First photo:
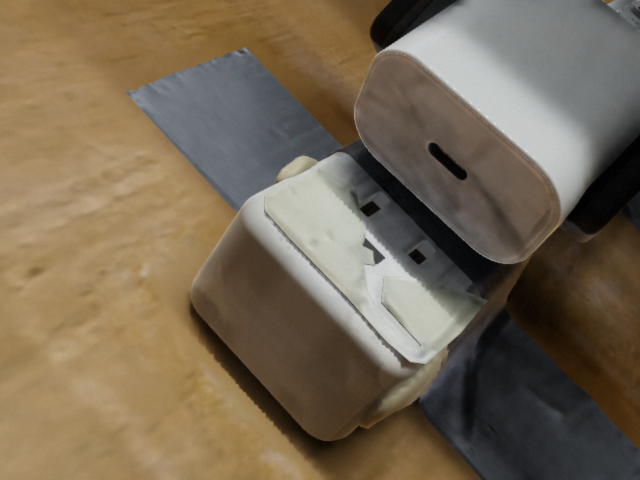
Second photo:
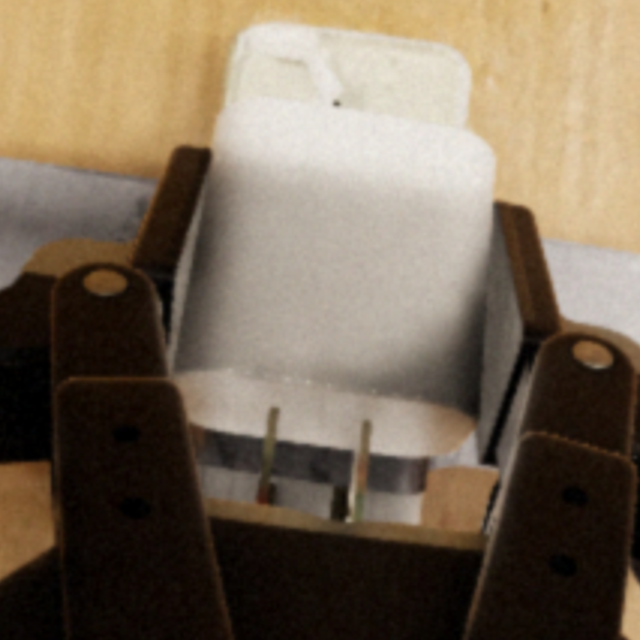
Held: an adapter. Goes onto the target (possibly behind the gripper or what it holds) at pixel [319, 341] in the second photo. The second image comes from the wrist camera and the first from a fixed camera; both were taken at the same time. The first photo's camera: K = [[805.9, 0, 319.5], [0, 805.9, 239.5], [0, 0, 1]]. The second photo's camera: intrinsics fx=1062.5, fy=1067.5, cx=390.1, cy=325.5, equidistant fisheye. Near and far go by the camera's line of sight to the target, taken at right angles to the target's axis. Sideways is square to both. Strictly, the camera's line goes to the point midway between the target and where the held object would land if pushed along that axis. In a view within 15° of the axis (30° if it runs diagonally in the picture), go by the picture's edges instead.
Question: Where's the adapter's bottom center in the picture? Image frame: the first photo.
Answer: (486, 148)
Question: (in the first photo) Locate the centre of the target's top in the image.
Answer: (462, 181)
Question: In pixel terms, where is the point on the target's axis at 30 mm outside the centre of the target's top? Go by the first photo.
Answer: (556, 78)
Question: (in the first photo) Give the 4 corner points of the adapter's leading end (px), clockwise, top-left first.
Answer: (357, 143), (484, 50), (606, 153), (489, 266)
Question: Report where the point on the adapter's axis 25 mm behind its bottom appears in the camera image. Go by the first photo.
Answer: (542, 65)
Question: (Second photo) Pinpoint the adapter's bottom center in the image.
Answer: (325, 317)
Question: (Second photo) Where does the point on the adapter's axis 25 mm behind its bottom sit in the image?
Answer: (345, 248)
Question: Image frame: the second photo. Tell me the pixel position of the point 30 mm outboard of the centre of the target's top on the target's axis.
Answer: (320, 340)
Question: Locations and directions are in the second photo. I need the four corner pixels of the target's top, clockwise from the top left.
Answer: (223, 185), (453, 216), (417, 497), (186, 468)
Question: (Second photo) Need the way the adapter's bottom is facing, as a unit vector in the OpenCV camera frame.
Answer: [-0.16, 0.36, 0.92]
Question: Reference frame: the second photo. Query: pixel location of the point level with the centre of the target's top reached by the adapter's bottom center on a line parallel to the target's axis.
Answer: (325, 319)
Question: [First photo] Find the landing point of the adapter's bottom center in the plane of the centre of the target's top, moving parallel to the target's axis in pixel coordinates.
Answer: (453, 185)
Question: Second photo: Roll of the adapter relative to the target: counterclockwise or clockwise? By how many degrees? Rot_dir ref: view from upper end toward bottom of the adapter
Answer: Clockwise, 1°
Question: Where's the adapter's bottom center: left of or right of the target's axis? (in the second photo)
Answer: Right
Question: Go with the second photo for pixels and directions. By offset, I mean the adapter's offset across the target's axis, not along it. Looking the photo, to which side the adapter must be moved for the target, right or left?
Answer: Left
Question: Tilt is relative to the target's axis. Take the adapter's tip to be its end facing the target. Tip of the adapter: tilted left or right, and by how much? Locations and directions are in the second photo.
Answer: Left by 6°
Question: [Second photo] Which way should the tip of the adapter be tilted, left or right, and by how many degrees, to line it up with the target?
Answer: Right, 6 degrees
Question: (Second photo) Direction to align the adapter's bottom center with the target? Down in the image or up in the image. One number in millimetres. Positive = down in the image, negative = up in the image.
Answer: 4
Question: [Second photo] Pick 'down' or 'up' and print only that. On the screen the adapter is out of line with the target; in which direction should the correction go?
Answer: down
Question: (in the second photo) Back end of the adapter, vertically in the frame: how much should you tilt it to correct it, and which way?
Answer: 20°, down
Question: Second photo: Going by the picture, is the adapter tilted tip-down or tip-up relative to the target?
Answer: tip-down
